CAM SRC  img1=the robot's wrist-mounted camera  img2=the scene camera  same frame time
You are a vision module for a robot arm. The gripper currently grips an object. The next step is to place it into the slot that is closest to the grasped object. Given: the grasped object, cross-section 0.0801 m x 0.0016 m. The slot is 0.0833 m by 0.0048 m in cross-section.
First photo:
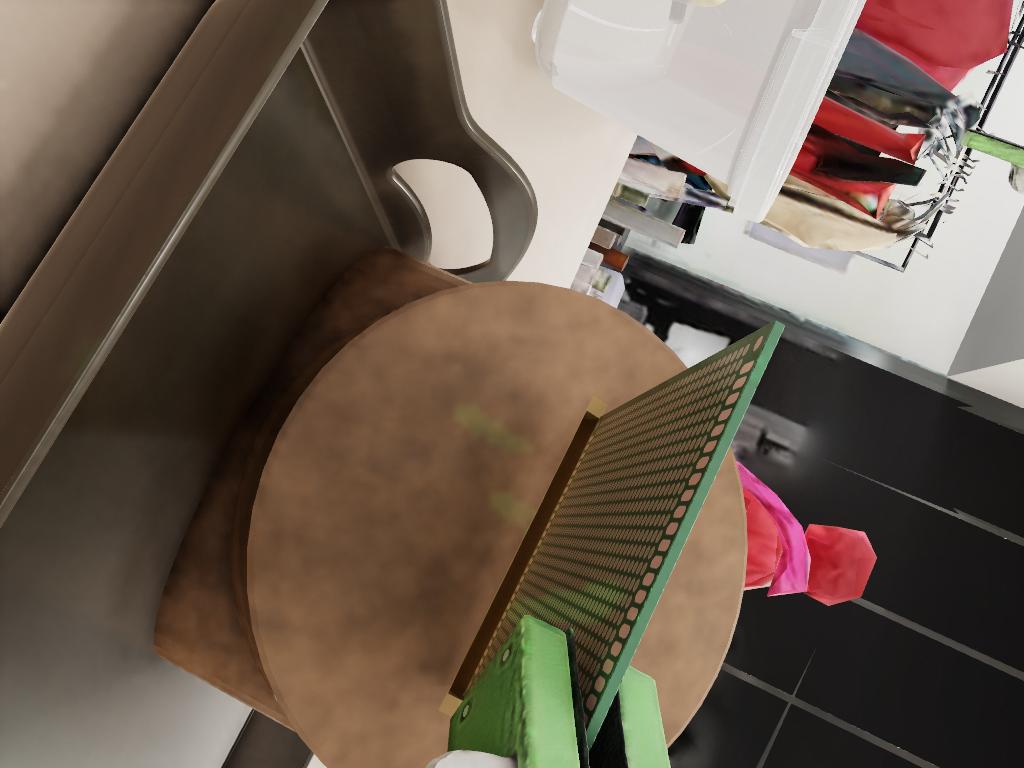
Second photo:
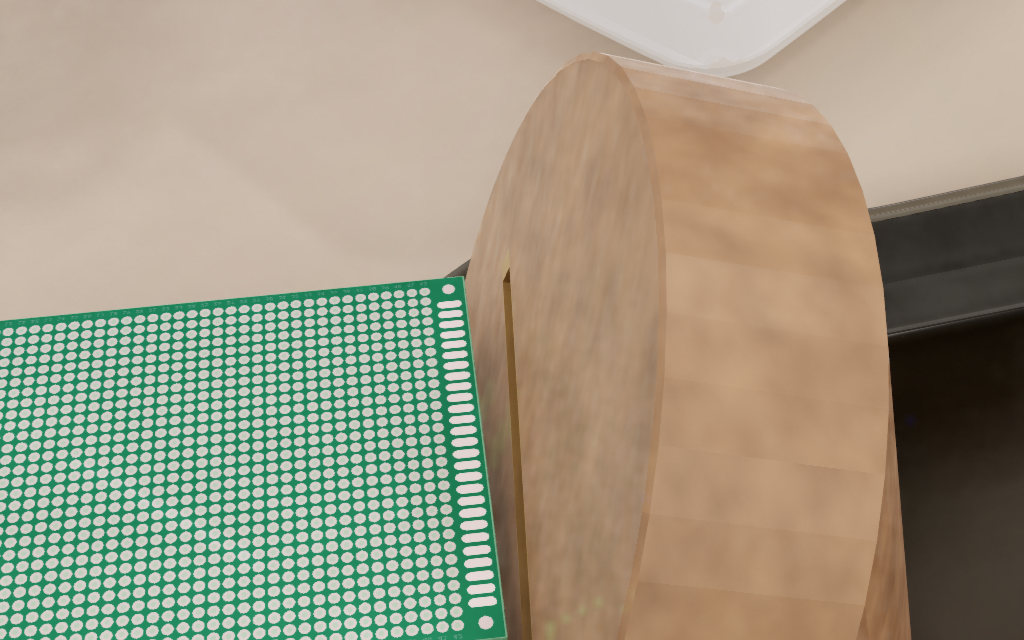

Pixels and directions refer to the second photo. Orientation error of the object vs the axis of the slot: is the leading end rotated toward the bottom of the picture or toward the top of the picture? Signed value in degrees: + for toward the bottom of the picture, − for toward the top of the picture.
-13
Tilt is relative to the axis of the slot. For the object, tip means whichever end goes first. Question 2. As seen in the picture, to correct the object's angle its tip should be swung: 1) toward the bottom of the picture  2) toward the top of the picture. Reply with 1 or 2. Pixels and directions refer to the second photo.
1
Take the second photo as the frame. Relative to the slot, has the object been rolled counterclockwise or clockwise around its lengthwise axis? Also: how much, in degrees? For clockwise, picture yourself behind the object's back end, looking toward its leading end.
1° counterclockwise
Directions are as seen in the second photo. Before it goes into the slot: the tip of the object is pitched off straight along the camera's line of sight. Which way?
Toward the lens
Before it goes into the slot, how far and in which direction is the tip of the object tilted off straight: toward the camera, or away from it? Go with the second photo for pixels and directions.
12° toward the camera
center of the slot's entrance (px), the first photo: (527, 550)
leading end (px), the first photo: (536, 552)
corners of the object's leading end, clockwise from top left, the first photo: (599, 416), (605, 419), (468, 697), (463, 694)
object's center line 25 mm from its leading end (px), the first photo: (550, 556)
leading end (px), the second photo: (484, 442)
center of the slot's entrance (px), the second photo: (516, 445)
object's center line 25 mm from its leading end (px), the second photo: (347, 456)
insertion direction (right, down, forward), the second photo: [0.96, 0.14, 0.25]
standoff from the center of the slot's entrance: 6.1 mm
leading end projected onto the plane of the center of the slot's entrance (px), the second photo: (515, 446)
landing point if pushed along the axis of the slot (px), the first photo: (526, 550)
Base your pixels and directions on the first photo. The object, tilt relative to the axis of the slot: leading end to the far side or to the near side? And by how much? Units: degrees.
18° to the far side
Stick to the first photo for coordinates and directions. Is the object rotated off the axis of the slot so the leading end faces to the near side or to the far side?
far side
